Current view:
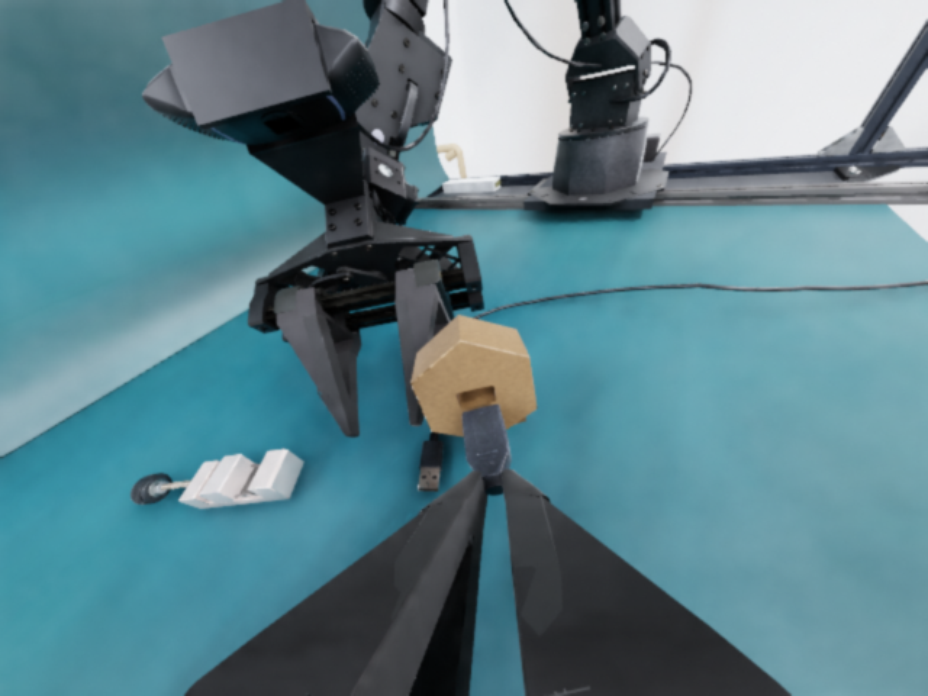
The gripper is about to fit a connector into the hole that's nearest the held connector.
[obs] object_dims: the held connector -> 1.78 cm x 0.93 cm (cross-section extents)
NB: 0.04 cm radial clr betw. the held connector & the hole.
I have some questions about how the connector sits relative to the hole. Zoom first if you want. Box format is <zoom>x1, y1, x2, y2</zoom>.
<zoom>390, 360, 560, 530</zoom>
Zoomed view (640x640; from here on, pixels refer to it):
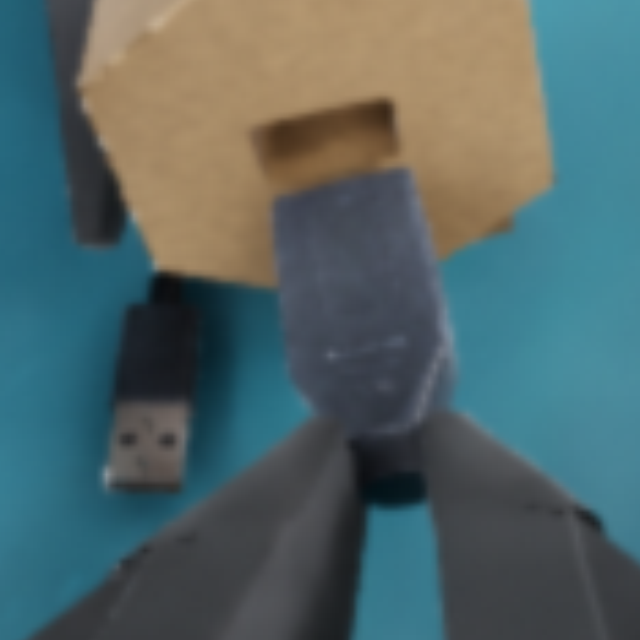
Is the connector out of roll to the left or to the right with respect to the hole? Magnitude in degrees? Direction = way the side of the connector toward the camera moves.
1° left
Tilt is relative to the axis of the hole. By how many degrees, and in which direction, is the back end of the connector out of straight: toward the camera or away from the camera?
9°, away from the camera
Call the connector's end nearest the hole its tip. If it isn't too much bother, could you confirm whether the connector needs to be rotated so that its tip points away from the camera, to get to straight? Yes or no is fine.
Yes
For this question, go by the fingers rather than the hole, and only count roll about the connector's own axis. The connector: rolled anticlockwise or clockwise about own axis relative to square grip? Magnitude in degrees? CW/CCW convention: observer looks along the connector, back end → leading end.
0°
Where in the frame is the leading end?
(346, 200)
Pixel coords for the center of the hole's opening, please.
(327, 141)
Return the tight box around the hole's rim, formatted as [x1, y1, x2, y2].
[245, 94, 406, 186]
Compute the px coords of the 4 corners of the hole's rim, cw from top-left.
(245, 127), (391, 94), (406, 155), (265, 186)
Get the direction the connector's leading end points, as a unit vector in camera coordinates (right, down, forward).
[-0.09, -0.62, 0.78]
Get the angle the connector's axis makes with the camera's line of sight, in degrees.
53
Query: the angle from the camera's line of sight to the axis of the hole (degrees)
40
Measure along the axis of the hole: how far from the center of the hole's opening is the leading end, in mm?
8 mm
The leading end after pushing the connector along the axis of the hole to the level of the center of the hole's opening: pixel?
(339, 155)
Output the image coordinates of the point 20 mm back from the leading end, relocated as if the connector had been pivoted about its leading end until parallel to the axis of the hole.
(365, 334)
